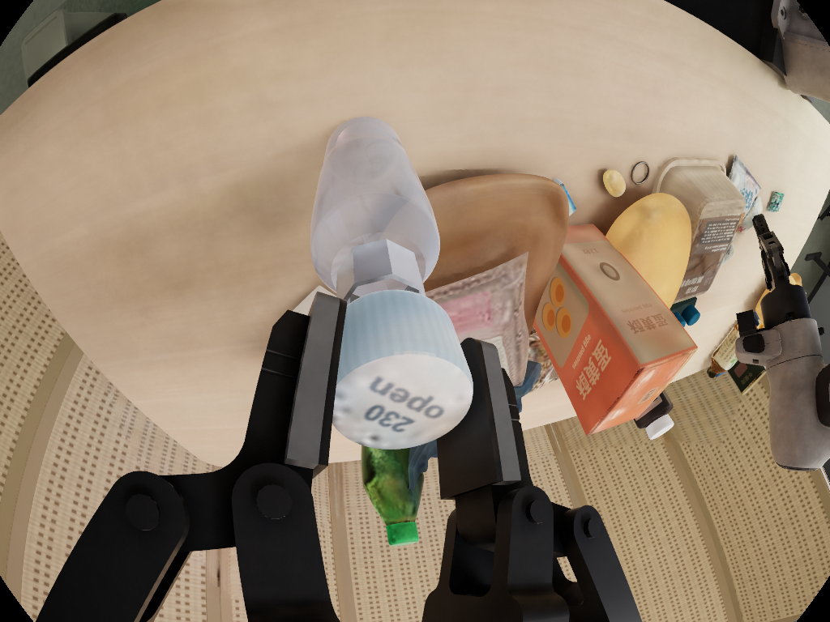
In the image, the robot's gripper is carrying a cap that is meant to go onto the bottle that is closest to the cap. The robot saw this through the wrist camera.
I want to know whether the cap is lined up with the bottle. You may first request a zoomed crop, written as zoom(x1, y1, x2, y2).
zoom(210, 210, 500, 500)
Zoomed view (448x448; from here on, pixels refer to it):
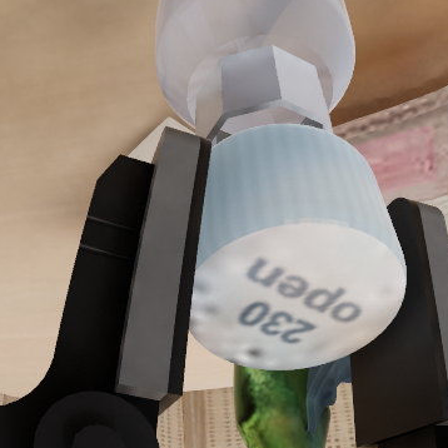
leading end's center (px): (278, 207)
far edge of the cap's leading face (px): (288, 275)
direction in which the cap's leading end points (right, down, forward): [-0.16, -0.55, 0.82]
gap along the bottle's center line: 16.2 mm
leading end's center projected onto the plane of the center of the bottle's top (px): (269, 143)
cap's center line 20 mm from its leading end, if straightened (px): (294, 310)

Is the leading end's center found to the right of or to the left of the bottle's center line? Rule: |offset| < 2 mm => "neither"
neither

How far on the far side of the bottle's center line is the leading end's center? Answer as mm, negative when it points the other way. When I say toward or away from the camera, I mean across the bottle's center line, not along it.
-3.6

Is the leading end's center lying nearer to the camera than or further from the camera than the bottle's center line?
nearer

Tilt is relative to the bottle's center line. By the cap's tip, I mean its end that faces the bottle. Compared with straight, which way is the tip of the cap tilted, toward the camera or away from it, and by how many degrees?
Away from the camera, 11°

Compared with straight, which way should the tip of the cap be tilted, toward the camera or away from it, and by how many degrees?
Toward the camera, 11°
